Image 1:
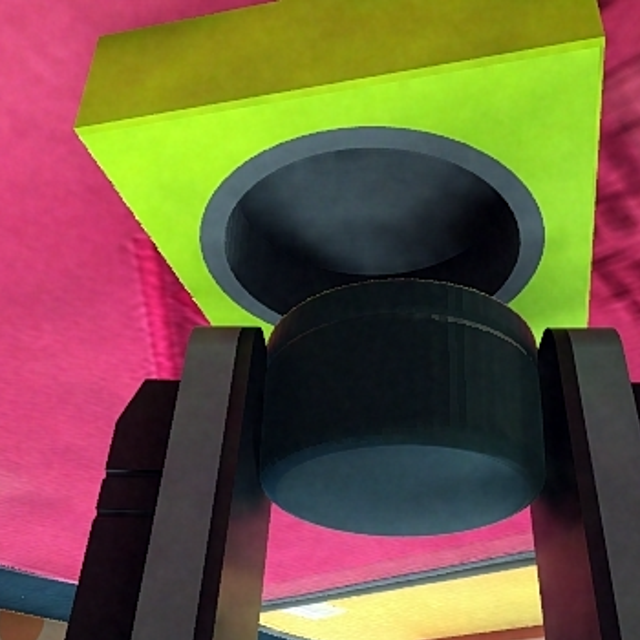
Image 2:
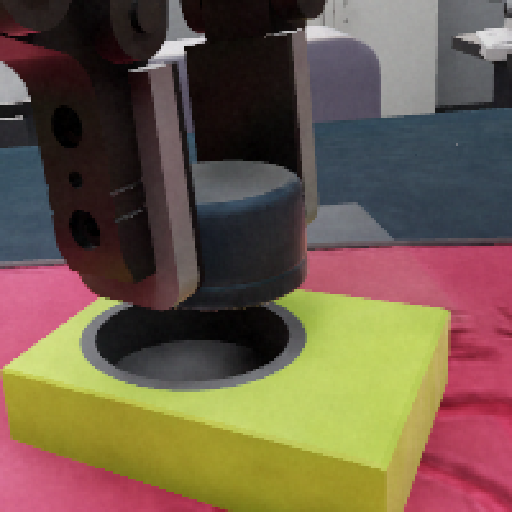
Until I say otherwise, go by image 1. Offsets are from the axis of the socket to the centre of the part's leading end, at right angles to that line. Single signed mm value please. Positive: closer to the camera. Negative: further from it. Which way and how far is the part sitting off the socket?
-4.4
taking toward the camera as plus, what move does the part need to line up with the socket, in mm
+4.4 mm
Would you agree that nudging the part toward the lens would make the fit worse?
No
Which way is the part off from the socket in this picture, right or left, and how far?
Right, 3.3 mm
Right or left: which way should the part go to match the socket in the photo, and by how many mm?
Left, 3.3 mm
